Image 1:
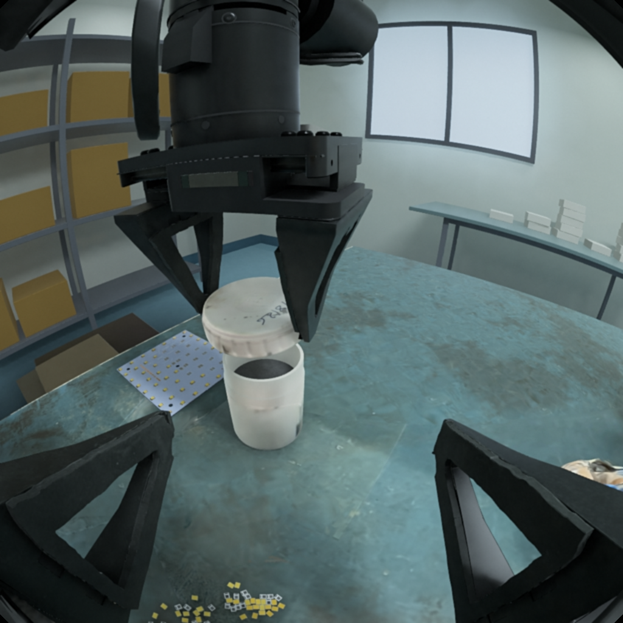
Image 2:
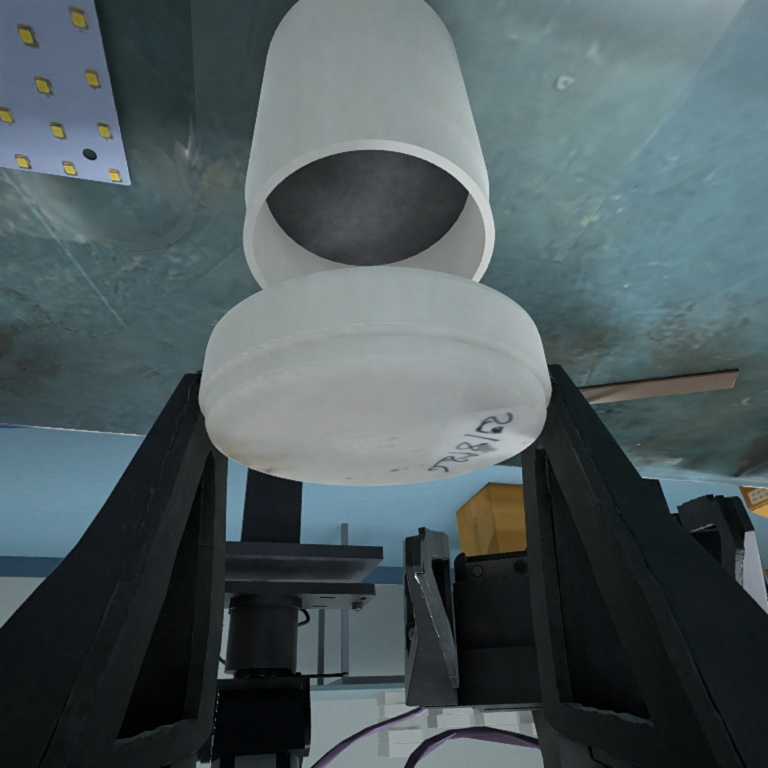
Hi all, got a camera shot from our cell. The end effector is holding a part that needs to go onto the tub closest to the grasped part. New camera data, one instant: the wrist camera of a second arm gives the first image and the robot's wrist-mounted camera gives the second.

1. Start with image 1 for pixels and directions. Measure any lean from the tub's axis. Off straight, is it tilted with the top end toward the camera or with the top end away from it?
Top toward
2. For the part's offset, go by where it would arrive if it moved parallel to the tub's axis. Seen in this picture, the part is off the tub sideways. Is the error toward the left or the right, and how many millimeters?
Toward the left, 2 mm
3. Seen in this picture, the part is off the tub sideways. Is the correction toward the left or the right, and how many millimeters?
Toward the right, 2 mm
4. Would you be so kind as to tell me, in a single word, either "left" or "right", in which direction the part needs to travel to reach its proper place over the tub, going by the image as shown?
right
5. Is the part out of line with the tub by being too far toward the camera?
Yes
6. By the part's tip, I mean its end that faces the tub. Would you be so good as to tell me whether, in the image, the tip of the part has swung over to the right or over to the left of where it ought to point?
It has swung 4° over to the right.
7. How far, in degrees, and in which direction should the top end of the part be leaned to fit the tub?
4° to the right
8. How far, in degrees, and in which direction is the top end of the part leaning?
4° to the left
